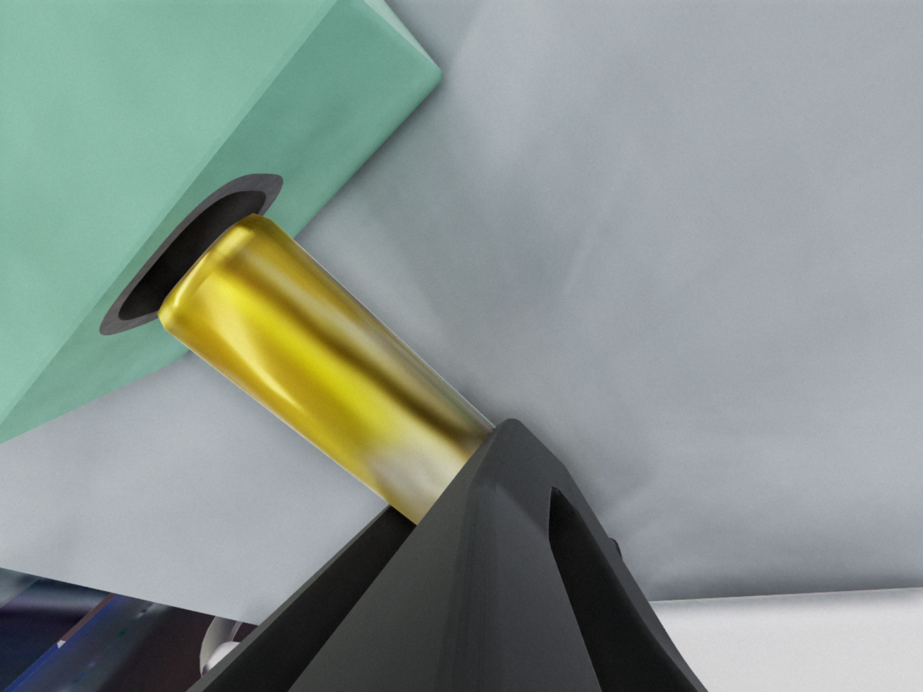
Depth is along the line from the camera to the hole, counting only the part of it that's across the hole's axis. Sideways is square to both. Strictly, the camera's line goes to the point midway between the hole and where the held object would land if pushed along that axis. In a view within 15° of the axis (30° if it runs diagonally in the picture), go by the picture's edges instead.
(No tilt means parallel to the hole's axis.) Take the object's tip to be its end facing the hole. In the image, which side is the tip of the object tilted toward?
Left
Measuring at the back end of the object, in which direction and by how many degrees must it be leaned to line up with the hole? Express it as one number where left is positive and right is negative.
+7.1°
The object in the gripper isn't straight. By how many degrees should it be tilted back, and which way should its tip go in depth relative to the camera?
10.4°, tip away from the camera
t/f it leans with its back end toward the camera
false
